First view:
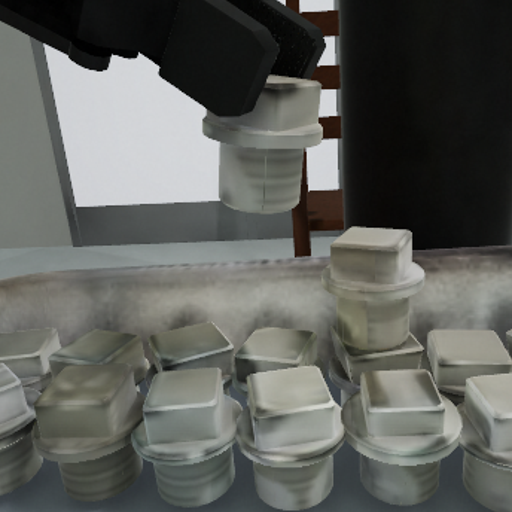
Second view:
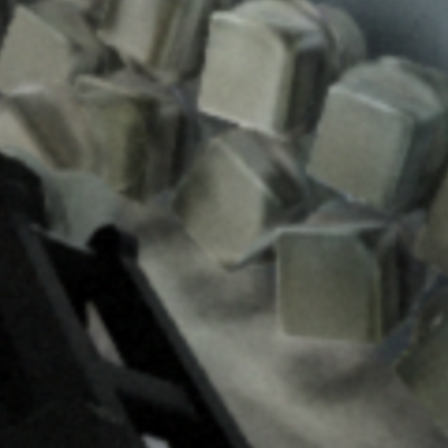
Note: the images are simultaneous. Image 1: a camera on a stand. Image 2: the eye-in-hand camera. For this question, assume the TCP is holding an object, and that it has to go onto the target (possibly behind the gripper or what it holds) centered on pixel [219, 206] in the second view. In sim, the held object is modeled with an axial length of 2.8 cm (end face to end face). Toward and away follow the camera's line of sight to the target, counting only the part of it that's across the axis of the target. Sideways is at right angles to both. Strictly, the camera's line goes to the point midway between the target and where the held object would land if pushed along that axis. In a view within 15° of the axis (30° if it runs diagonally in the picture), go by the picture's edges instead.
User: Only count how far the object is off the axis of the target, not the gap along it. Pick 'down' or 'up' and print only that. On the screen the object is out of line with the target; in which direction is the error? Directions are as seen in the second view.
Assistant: up

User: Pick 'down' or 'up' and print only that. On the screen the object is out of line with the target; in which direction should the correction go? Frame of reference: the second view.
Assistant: down

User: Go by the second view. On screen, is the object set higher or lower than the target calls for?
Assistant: higher

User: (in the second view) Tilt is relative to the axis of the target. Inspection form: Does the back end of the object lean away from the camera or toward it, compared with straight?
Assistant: The back end leans 2° away from the camera.

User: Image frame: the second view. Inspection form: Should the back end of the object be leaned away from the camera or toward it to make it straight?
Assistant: The back end should be leaned 2° toward the camera.

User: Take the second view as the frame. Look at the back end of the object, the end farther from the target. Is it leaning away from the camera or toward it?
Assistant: Away

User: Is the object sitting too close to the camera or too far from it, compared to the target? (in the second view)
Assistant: Too close

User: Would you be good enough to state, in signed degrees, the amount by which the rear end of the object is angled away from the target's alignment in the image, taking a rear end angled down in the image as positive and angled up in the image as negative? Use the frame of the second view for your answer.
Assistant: -9°
